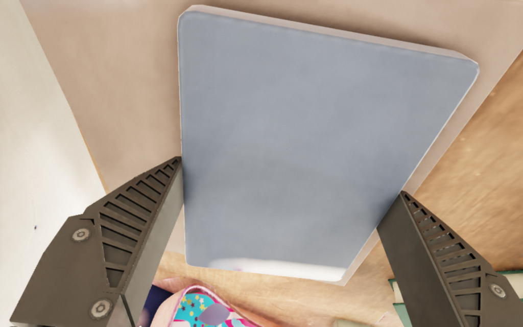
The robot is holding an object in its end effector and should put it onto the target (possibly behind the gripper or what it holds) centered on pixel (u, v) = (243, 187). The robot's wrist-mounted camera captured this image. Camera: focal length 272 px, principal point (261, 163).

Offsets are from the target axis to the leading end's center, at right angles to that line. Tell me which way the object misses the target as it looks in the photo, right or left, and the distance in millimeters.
Right, 24.3 millimeters
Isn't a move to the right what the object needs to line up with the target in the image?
No
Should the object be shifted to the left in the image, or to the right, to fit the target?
It should be shifted to the left.
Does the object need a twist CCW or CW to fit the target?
It needs a 3° twist CCW.
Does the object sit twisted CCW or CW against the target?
It sits twisted 3° CW.
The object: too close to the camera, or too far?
Too close
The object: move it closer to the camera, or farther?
Farther
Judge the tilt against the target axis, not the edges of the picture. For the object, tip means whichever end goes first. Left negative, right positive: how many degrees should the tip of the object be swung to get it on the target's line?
6°
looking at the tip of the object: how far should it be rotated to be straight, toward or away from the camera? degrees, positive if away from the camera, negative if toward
-6°
